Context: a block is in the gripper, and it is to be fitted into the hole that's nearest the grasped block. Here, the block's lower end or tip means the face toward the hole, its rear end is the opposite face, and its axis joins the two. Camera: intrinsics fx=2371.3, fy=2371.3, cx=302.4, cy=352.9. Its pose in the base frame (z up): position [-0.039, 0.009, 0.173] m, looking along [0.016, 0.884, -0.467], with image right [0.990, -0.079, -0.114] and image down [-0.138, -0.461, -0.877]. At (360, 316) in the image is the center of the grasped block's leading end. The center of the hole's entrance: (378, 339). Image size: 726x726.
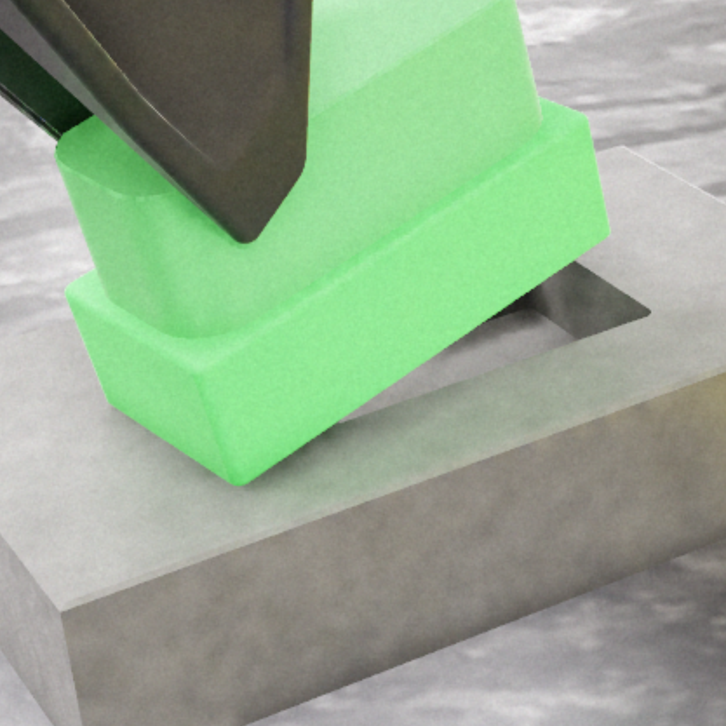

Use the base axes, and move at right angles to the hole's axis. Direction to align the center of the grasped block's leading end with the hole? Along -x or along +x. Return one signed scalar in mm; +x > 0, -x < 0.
2.3

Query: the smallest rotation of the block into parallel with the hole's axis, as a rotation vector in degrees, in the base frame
[-6, 9, 0]

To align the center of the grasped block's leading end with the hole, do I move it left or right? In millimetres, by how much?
right, 2.0 mm

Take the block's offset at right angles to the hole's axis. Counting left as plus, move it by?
-2.0 mm

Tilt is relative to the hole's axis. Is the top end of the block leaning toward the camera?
Yes

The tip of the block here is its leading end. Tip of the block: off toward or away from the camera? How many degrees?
Away, 7°

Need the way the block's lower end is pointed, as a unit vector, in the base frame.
[0.15, 0.10, -0.98]

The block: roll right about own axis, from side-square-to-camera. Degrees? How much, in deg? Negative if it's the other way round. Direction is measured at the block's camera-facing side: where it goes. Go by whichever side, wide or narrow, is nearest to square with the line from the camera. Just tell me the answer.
29

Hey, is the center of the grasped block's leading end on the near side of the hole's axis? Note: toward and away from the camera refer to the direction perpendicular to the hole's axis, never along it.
yes

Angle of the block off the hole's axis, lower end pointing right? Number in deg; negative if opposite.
8

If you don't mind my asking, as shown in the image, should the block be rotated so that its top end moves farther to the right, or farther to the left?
Its top end should move 8° farther to the right.

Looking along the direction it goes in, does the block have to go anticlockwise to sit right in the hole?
No
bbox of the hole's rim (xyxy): [104, 227, 656, 469]
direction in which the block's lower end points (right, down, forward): [0.25, 0.79, 0.55]
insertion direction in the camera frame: [0.11, 0.88, 0.47]
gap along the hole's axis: 6.1 mm
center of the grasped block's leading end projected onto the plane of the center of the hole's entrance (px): (364, 357)
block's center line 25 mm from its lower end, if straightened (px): (339, 140)
